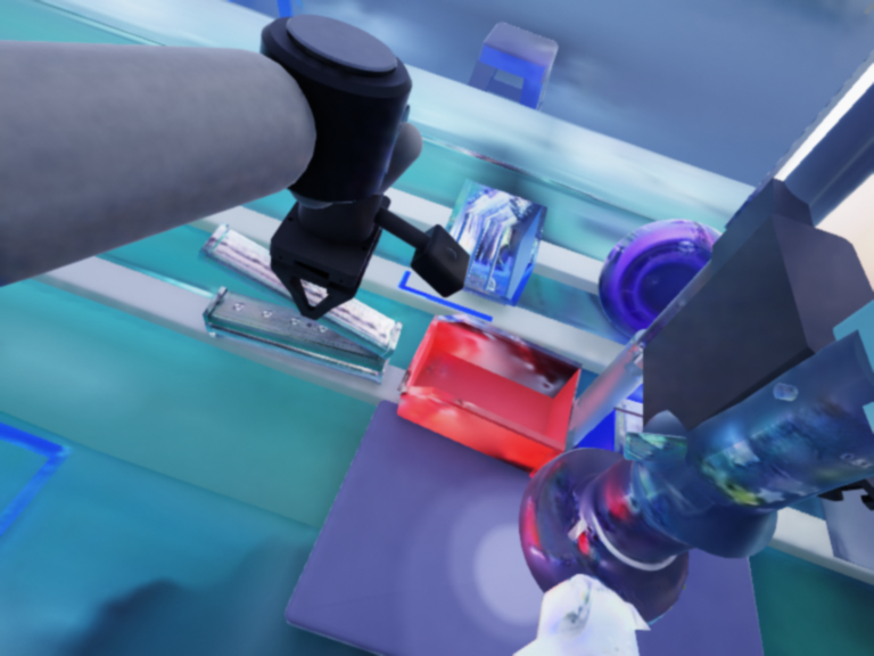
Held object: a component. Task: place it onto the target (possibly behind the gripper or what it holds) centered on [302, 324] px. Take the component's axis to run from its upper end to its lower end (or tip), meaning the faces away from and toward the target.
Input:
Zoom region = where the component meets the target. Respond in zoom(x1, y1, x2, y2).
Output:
zoom(120, 190, 410, 480)
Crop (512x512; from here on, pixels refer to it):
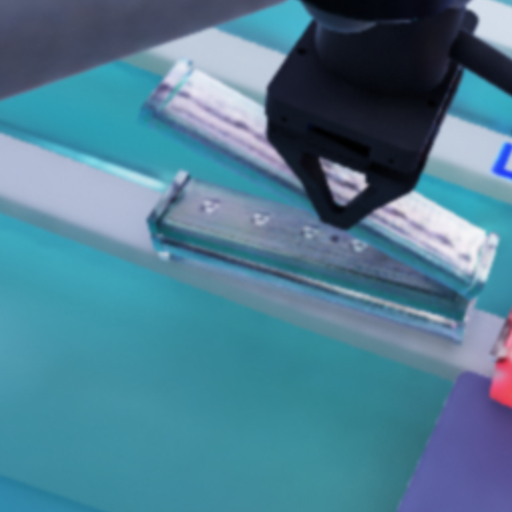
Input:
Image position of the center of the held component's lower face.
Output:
(328, 190)
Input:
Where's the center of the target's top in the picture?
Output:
(322, 237)
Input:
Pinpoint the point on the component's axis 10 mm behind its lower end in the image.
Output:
(335, 180)
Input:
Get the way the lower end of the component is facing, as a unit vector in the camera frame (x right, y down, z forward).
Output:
[-0.53, 0.50, 0.69]
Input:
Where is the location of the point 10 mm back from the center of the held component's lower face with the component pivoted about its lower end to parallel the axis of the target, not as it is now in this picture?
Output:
(328, 178)
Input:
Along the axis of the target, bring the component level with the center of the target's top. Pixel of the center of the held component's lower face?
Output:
(329, 253)
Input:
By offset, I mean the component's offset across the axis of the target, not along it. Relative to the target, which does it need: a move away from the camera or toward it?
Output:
away
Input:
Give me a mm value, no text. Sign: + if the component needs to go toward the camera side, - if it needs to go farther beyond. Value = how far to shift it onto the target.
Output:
-11
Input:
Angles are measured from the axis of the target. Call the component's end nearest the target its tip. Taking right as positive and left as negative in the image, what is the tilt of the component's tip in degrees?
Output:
-20°
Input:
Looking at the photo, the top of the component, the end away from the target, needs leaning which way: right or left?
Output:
left
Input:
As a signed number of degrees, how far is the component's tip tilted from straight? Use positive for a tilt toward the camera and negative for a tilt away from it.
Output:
-5°
